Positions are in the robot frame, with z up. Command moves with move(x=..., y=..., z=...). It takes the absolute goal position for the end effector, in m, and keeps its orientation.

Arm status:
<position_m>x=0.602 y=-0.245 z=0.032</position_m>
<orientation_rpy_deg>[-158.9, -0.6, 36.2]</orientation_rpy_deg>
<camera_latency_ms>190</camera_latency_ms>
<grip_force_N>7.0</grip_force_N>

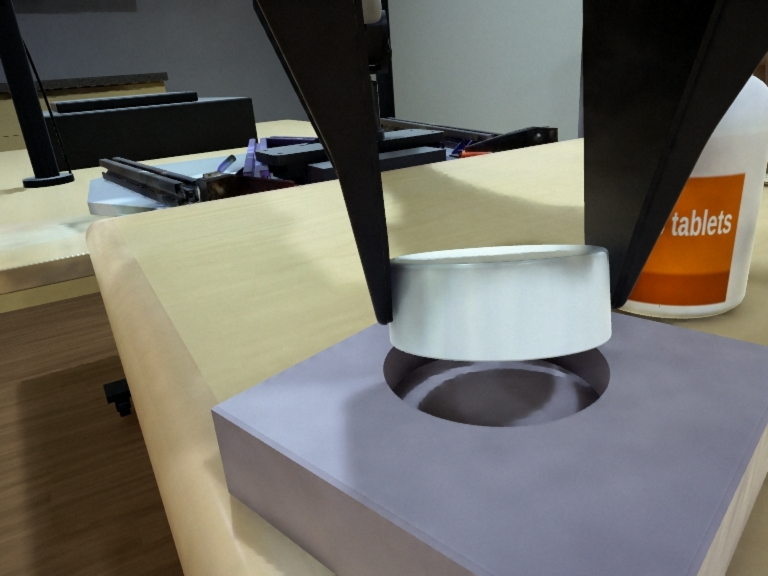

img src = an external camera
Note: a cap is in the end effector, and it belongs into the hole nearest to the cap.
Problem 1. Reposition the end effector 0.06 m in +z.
move(x=0.602, y=-0.245, z=0.092)
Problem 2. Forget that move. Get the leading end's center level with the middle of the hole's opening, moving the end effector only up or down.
move(x=0.602, y=-0.245, z=0.025)
